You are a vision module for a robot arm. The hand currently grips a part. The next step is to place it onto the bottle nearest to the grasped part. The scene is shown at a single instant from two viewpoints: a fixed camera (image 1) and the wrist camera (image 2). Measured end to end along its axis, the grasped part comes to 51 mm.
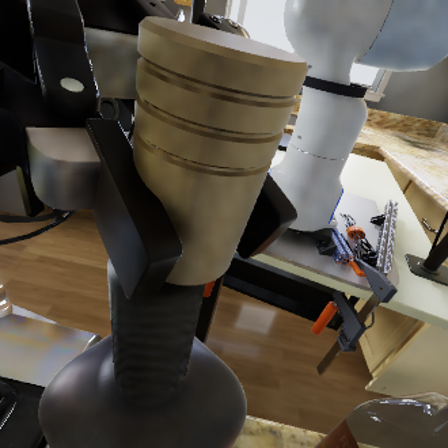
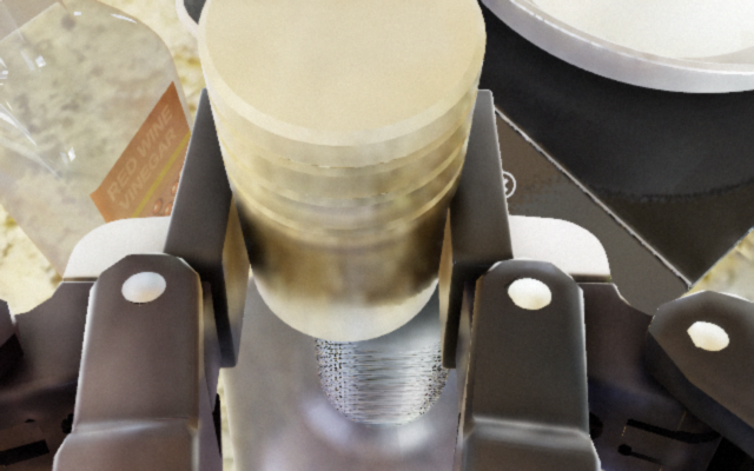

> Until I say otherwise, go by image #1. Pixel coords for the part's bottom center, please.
[182, 246]

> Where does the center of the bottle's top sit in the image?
[159, 263]

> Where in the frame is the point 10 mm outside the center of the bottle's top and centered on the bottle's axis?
[161, 235]

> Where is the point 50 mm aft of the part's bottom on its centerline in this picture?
[226, 45]

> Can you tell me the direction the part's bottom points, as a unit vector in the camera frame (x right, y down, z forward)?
[-0.21, 0.74, 0.64]

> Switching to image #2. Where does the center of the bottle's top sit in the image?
[391, 265]

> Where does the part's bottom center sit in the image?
[346, 254]

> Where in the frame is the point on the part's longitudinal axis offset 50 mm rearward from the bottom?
[342, 29]

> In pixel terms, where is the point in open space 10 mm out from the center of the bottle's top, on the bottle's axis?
[393, 240]

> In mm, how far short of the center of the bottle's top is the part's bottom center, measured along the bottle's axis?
4.1 mm

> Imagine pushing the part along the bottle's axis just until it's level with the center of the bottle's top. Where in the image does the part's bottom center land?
[347, 264]

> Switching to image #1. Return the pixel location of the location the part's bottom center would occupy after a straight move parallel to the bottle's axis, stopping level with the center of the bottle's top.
[180, 257]

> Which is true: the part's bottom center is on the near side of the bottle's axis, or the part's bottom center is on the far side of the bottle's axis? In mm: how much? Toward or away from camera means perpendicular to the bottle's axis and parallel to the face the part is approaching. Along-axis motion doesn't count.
Far side, 3.9 mm

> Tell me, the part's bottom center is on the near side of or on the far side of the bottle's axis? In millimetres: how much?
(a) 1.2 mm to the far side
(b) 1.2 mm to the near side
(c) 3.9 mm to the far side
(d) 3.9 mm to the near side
c

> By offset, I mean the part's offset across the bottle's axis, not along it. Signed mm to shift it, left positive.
6.0 mm

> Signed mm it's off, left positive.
-6.0 mm

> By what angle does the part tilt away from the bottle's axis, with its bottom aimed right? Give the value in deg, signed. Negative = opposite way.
-3

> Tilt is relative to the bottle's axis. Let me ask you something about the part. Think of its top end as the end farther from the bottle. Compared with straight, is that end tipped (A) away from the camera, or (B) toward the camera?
B

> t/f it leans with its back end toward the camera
true
